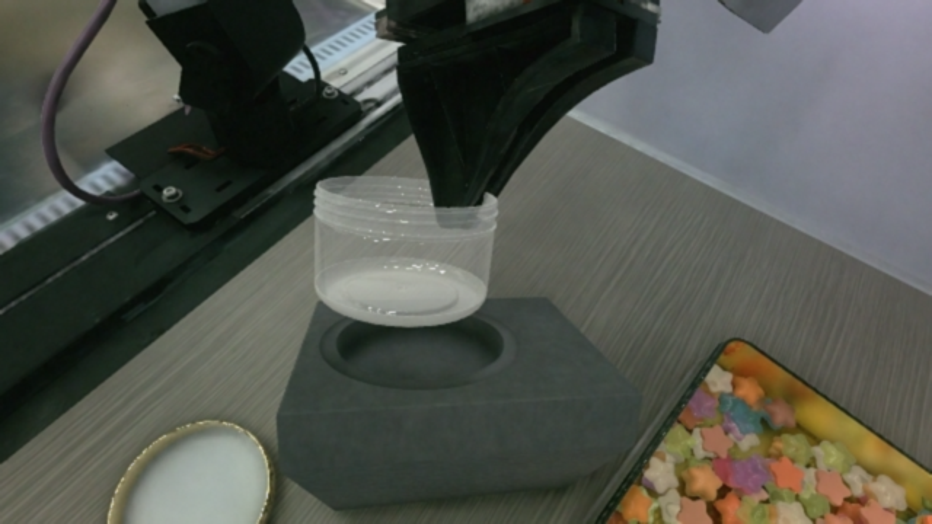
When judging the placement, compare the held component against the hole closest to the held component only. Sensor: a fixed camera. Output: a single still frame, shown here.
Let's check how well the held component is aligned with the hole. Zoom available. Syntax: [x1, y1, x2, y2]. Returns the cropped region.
[210, 100, 580, 470]
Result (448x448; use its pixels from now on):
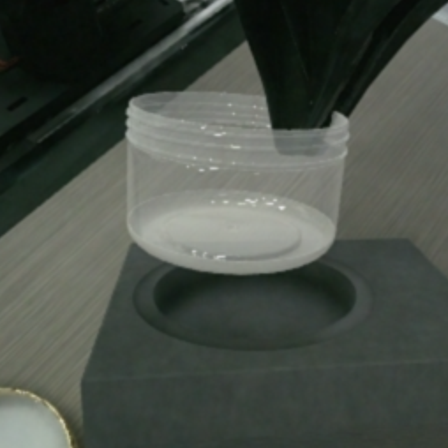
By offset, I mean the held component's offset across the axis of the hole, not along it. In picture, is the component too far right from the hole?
No
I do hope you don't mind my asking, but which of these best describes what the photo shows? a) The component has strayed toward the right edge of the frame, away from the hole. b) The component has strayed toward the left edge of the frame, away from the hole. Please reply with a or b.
b
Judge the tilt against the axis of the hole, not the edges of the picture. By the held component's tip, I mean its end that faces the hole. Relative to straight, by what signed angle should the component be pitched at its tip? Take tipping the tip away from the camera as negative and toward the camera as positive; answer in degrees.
+2°
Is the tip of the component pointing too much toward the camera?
No
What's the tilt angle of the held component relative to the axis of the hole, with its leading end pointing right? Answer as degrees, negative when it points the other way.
-3
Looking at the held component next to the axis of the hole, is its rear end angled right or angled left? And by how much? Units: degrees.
right, 3 degrees
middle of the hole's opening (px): [256, 288]
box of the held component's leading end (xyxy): [134, 206, 326, 277]
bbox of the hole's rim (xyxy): [153, 251, 356, 338]
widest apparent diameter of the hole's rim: 204 px
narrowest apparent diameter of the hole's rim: 87 px
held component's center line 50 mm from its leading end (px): [241, 113]
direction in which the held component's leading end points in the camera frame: [-0.10, 0.95, 0.29]
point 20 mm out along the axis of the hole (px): [257, 242]
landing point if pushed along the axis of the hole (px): [232, 286]
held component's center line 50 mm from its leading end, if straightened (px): [234, 112]
